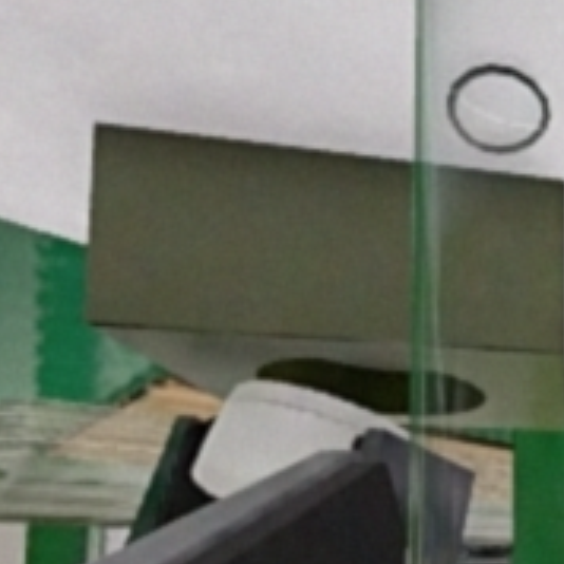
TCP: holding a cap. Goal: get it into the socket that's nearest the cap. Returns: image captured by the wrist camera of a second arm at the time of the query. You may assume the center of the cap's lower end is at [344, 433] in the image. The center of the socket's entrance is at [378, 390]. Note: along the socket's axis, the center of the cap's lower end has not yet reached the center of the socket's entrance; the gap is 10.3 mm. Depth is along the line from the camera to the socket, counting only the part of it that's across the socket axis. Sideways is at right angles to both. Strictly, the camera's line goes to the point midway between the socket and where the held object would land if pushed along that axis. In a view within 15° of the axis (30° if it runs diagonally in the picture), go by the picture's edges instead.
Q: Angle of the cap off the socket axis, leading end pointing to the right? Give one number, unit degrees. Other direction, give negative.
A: 18
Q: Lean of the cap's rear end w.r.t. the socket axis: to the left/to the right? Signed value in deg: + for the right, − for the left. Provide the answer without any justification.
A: -18
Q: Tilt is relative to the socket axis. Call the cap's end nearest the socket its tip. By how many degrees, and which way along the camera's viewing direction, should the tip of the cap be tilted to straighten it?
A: 6° toward the camera
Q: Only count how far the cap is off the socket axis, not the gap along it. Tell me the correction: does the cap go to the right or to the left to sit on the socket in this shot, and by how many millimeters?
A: To the right, 6.1 millimeters
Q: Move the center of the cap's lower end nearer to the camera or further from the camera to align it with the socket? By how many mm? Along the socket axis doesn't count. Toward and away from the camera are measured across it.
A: Unclear from this view: somewhere between 7.0 mm nearer and 4.0 mm further. I'd look again from closer, or from another side.
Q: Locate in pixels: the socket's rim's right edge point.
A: [485, 402]
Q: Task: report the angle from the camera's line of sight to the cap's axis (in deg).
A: 73
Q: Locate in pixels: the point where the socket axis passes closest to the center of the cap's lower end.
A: [378, 438]
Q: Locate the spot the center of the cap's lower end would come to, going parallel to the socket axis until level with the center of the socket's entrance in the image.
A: [345, 384]
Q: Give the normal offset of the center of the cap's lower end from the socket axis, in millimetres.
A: 6.5
